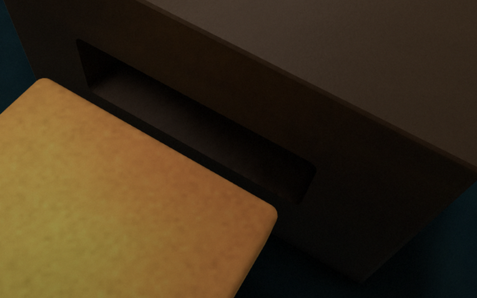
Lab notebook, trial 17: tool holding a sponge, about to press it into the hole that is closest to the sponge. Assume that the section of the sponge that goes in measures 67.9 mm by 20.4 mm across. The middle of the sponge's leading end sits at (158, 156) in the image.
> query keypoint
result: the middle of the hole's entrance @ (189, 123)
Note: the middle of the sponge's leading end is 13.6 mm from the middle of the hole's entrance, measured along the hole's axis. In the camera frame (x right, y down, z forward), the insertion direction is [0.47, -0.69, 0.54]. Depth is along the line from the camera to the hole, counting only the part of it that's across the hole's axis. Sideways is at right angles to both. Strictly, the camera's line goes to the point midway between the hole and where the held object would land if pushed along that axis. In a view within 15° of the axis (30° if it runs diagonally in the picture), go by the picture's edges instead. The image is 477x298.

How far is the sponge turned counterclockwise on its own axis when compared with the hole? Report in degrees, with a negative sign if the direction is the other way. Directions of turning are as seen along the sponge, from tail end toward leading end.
-1.4
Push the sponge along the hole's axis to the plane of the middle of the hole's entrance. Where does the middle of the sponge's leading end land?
(188, 118)
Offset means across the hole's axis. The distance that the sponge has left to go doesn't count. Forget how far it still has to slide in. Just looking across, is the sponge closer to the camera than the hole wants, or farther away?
closer
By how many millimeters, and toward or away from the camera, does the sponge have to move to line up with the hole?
2.1 mm away from the camera.
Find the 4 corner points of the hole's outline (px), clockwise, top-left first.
(74, 35), (318, 166), (299, 207), (89, 90)
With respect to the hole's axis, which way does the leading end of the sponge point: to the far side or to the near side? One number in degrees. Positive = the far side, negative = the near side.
-0.3
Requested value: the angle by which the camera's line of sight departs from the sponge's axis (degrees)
68.8
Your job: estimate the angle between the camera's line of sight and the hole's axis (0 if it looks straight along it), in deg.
63.5
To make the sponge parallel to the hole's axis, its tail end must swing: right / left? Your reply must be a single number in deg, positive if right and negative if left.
-0.4
